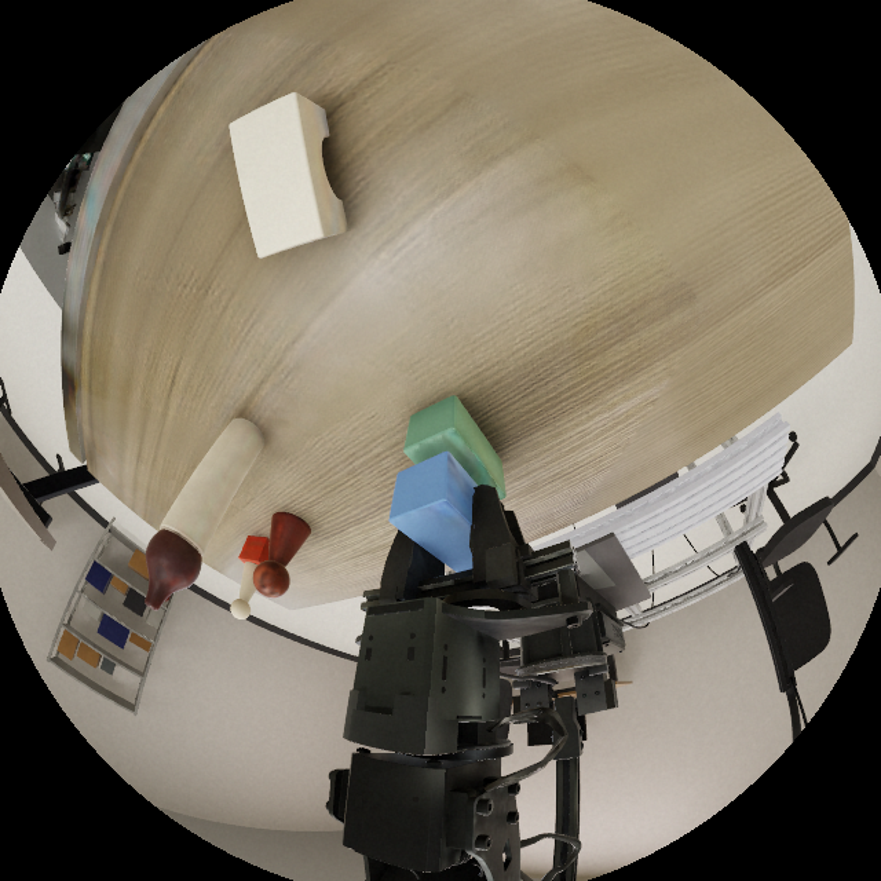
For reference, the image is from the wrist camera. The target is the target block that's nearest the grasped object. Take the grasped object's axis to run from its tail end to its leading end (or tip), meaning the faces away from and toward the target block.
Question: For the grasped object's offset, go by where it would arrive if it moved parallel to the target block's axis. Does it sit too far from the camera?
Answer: Yes.

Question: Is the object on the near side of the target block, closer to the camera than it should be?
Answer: No
